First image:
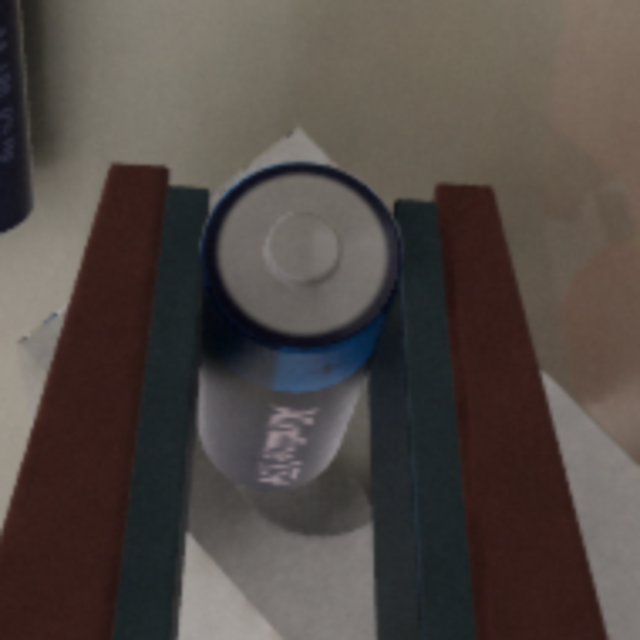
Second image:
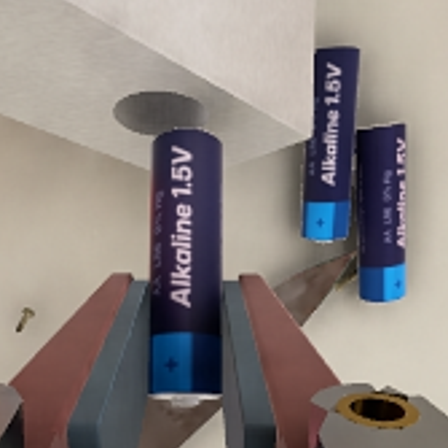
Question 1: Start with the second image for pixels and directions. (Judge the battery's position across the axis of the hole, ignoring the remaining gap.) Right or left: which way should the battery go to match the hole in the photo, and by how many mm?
Left, 5.2 mm

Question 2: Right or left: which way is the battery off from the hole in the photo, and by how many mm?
Right, 5.2 mm

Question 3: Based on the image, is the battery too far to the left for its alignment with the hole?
No

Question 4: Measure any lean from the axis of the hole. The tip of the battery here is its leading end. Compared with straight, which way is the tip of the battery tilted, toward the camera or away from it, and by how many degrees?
Away from the camera, 6°

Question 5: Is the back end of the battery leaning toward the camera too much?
Yes
